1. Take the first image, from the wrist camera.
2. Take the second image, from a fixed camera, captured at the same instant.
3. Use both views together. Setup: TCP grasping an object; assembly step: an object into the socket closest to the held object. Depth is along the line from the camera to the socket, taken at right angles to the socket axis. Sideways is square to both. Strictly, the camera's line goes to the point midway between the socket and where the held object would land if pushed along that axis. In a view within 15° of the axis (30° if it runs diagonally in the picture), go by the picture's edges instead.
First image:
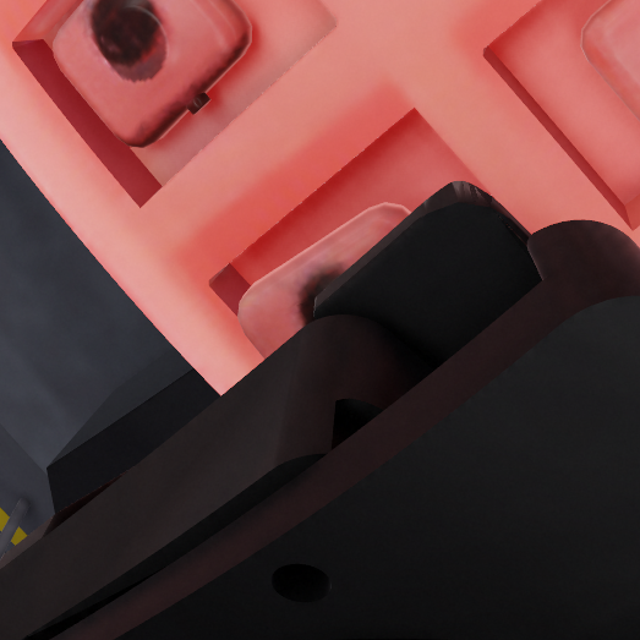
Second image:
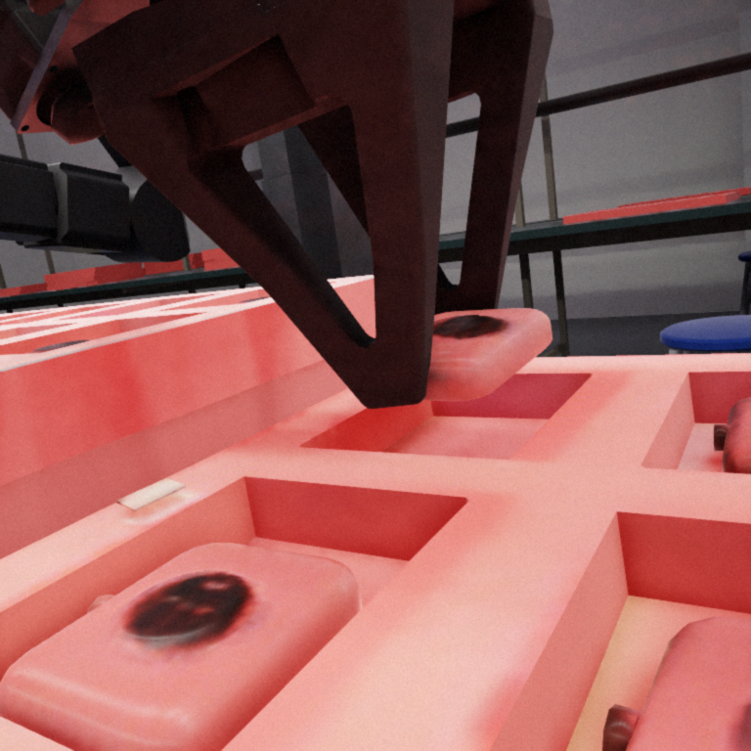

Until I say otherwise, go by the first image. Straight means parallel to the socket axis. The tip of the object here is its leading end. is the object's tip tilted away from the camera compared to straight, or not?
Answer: yes
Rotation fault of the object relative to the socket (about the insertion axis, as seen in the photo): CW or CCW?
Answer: CW
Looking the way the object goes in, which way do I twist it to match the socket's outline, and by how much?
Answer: Counterclockwise, 6°
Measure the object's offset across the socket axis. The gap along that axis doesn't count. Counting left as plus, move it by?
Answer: -1.4 mm
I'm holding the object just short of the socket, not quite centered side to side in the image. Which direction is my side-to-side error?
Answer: Leftward.
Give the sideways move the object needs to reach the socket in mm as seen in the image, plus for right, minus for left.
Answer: +1.4 mm
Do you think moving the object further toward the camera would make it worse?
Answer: No
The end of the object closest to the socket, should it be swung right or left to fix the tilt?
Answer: It should be swung right.
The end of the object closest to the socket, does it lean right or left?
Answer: It leans left.
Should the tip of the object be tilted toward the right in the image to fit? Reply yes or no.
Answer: yes
